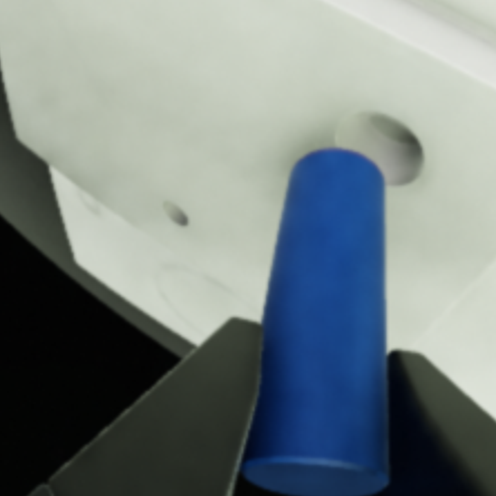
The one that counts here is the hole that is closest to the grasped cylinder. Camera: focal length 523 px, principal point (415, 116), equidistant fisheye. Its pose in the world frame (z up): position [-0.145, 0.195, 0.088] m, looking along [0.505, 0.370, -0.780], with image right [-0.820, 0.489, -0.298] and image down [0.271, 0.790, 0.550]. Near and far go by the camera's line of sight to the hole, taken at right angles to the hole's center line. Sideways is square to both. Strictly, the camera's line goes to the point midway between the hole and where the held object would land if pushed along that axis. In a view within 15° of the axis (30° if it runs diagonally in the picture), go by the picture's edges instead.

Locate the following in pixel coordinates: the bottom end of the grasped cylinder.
(337, 184)
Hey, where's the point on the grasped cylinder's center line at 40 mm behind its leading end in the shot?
(318, 412)
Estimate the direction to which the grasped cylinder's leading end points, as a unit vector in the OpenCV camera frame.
[-0.05, -0.57, 0.82]
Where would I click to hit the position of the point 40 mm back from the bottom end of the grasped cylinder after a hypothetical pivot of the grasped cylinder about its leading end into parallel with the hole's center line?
(211, 389)
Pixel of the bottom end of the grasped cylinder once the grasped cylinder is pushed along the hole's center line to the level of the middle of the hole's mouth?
(362, 144)
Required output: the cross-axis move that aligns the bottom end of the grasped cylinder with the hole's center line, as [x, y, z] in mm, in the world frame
[-2.2, 2.4, 0.0]
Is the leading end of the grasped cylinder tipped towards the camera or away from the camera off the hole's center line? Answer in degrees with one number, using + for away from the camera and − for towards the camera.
10
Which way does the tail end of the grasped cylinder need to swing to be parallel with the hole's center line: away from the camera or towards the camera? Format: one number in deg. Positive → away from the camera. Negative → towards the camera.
10
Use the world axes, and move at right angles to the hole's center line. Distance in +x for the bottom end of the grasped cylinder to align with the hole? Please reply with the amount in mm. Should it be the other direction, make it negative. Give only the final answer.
-2.2
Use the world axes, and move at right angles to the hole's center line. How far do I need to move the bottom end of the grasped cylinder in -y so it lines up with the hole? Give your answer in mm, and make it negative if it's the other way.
-2.4
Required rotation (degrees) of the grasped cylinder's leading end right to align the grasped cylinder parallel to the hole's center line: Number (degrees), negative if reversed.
17
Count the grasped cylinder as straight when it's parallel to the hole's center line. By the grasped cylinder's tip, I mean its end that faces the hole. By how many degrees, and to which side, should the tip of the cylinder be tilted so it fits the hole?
17° to the right
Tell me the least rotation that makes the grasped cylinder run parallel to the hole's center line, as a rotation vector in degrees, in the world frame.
[10, 17, 0]
